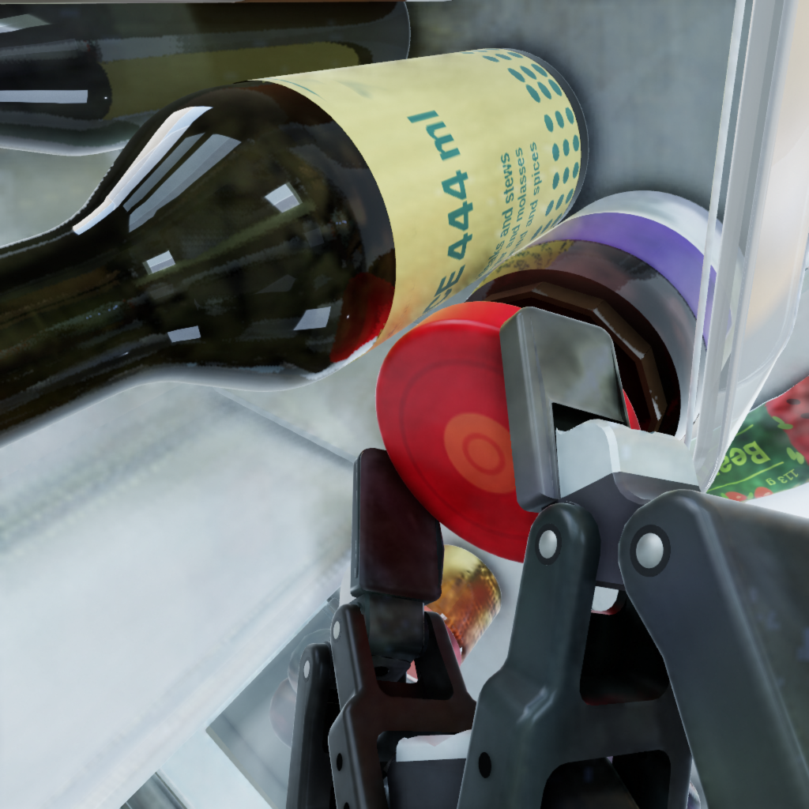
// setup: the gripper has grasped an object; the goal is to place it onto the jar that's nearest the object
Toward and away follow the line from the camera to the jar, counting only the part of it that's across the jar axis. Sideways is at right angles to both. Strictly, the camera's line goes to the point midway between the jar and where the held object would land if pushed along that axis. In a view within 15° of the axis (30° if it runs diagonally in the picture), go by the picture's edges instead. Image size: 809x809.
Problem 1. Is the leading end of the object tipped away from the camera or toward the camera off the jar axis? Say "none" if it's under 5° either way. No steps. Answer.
none
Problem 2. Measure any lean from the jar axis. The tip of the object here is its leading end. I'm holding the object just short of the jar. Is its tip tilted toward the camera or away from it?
Toward the camera.
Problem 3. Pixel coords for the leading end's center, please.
(507, 429)
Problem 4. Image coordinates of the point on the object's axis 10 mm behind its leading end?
(485, 451)
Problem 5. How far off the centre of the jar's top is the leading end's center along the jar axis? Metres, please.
0.015 m
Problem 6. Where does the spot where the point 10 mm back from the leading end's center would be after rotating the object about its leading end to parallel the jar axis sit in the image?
(486, 450)
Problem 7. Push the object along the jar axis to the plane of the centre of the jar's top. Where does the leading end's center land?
(536, 400)
